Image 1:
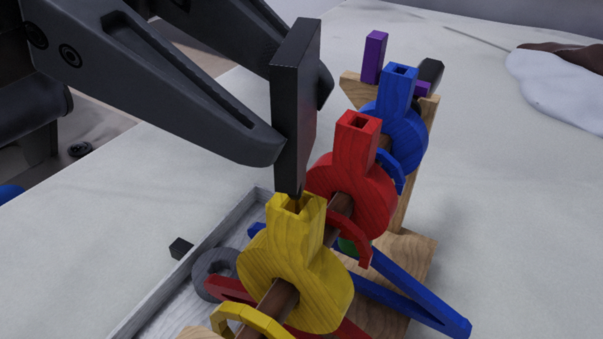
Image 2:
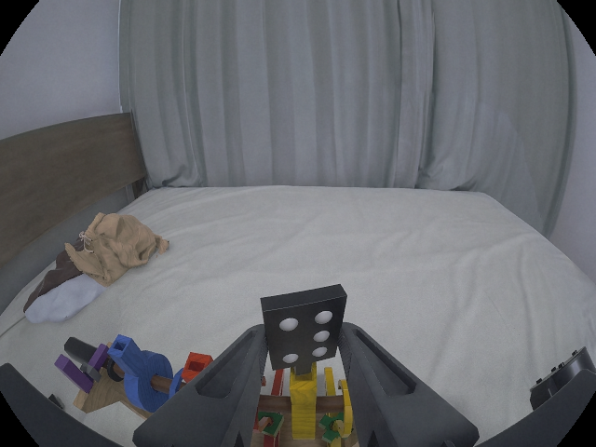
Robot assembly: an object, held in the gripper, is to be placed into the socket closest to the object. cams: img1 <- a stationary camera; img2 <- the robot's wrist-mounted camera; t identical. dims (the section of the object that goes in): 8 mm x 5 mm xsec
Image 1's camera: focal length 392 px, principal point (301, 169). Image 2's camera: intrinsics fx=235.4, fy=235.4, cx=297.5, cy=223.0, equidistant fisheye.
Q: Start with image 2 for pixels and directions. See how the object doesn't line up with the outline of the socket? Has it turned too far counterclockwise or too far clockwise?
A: counterclockwise
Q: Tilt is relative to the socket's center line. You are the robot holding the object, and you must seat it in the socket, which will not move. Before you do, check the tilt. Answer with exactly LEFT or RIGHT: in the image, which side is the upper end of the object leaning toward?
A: RIGHT
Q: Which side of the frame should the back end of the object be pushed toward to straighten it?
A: Left
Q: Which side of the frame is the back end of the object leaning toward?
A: Right
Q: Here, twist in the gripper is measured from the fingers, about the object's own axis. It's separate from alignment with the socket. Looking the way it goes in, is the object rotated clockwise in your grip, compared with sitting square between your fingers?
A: No
